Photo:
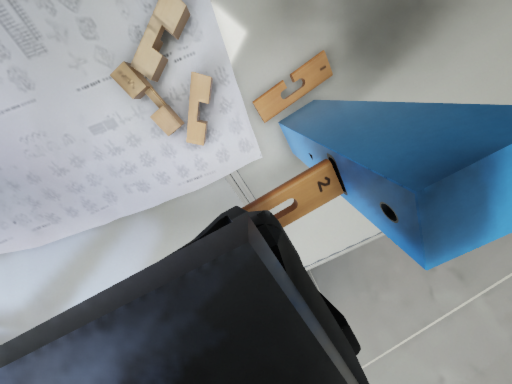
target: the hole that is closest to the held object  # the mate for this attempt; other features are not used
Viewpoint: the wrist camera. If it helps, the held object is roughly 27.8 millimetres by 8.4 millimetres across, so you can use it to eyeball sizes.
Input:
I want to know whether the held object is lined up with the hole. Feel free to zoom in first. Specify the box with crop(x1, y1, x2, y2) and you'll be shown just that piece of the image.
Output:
crop(240, 120, 360, 240)
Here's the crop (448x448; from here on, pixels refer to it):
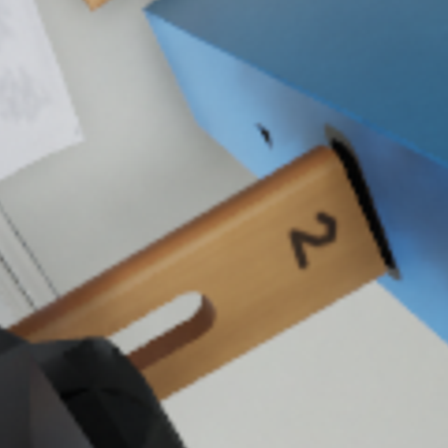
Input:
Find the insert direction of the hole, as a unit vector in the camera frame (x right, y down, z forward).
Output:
[0.86, -0.50, -0.13]
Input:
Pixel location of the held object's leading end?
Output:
(352, 210)
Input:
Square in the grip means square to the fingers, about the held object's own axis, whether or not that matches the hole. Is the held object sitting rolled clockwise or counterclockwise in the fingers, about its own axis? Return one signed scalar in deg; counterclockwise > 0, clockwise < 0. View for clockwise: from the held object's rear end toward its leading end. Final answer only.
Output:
1
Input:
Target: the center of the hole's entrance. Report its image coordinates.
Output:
(363, 206)
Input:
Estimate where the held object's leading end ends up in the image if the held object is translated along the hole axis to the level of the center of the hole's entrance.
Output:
(362, 204)
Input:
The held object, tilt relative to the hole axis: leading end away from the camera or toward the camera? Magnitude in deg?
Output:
away, 4°
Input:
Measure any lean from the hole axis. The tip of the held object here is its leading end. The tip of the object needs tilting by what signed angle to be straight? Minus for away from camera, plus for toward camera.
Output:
+4°
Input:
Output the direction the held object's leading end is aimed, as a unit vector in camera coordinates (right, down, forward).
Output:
[0.86, -0.51, -0.07]
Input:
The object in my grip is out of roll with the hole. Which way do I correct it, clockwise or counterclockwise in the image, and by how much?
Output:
Clockwise, by 8°.
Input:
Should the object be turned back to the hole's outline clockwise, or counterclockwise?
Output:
clockwise
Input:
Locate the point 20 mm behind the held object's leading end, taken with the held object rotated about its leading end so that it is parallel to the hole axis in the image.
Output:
(253, 265)
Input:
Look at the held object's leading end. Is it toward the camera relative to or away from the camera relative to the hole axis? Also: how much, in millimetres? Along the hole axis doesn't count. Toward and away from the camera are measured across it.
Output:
Can't tell exactly from this view: somewhere between 3 mm toward and 7 mm away. I'd look again from closer, or from another side.
